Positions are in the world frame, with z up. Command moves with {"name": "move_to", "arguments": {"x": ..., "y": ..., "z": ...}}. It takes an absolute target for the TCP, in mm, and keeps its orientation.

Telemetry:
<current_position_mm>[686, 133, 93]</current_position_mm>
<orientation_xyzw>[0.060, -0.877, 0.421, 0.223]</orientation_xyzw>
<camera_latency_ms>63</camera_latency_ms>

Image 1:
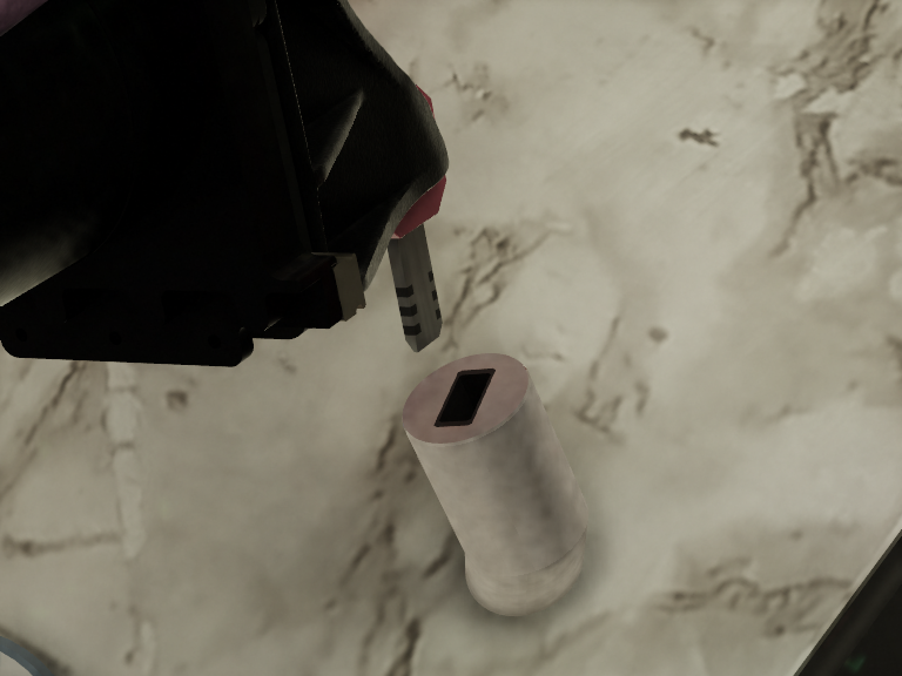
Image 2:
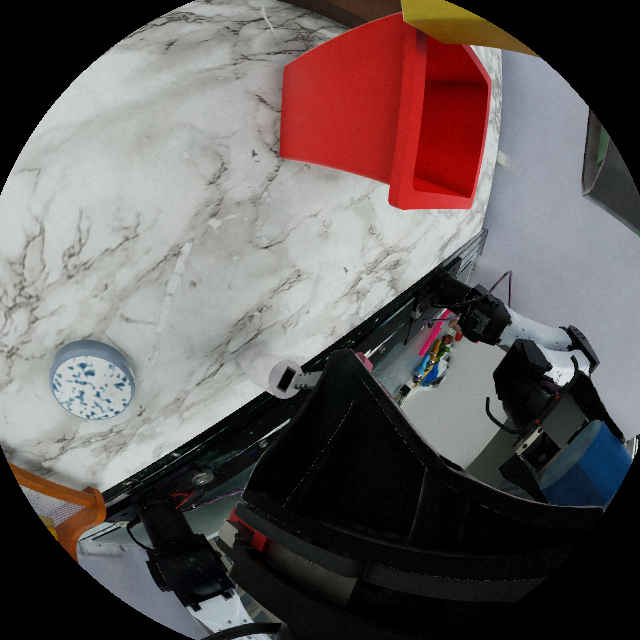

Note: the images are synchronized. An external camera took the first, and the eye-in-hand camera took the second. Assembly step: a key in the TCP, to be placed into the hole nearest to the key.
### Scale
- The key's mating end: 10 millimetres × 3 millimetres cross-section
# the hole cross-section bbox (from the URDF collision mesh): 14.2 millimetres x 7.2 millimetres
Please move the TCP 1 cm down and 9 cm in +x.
{"name": "move_to", "arguments": {"x": 776, "y": 133, "z": 83}}
